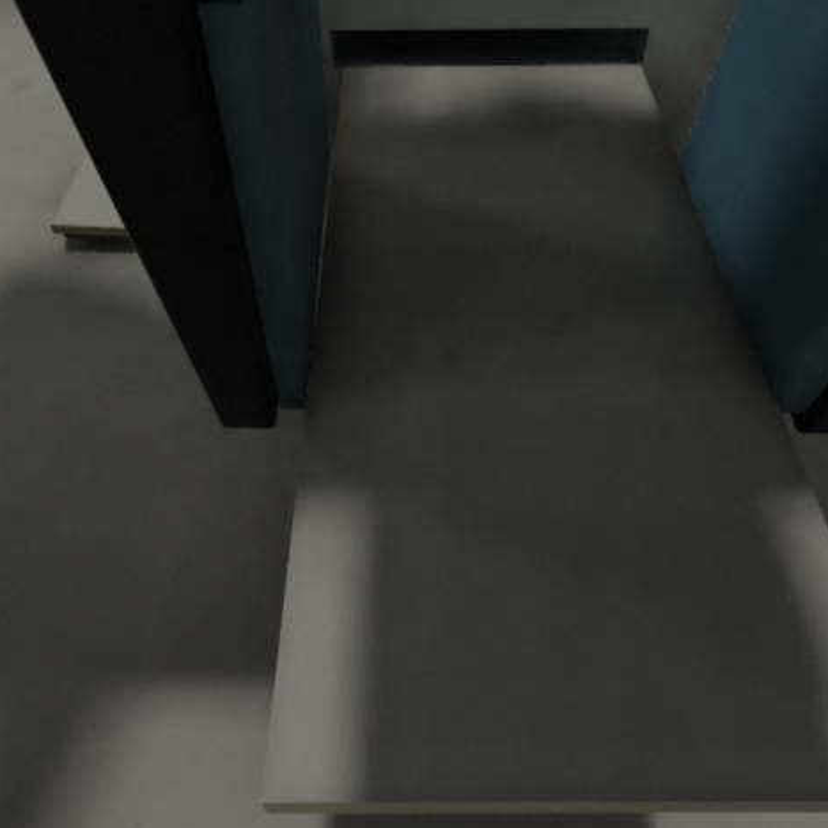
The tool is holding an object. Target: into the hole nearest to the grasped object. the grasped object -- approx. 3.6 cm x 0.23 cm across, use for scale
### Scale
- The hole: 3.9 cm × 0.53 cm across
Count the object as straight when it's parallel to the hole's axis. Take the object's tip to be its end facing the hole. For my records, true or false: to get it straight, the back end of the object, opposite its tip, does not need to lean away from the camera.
True
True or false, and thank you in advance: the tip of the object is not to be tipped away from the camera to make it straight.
False
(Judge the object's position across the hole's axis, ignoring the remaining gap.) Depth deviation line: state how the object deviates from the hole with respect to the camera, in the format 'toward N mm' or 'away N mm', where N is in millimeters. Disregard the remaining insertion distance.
away 2 mm
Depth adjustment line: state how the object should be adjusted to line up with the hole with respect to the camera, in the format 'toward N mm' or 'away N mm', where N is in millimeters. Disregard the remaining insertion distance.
toward 2 mm
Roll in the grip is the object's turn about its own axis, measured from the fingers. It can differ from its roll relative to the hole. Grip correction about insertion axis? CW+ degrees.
+2°
